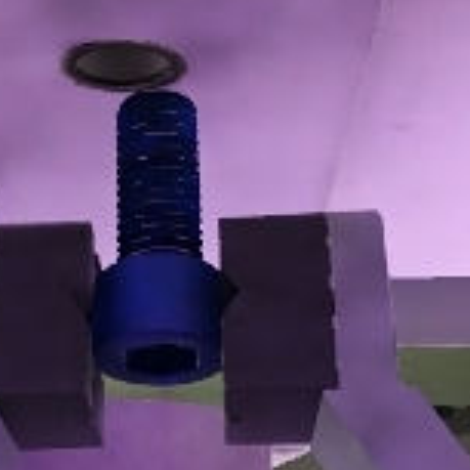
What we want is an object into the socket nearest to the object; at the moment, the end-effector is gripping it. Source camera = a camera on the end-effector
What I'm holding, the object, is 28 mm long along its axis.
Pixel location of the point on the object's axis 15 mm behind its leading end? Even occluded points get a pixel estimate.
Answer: [156, 237]
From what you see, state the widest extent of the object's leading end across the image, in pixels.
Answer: 82
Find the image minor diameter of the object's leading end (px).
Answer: 48
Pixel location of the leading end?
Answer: [156, 109]
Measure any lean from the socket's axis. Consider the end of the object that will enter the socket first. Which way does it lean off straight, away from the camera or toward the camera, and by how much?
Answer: Away from the camera, 14°
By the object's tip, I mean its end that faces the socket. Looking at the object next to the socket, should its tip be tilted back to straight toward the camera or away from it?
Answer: Its tip should be tilted back toward the camera.
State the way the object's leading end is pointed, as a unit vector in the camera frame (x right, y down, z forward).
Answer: [0.01, -0.87, 0.49]
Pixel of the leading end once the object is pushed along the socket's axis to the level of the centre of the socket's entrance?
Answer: [156, 76]
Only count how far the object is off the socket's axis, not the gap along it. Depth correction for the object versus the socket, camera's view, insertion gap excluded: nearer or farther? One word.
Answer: nearer
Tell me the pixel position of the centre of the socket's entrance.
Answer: [121, 67]
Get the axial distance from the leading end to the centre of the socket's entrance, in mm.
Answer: 3.6
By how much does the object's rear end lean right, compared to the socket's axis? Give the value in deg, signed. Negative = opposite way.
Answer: 0
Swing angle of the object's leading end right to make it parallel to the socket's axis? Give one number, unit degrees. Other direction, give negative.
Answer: 0
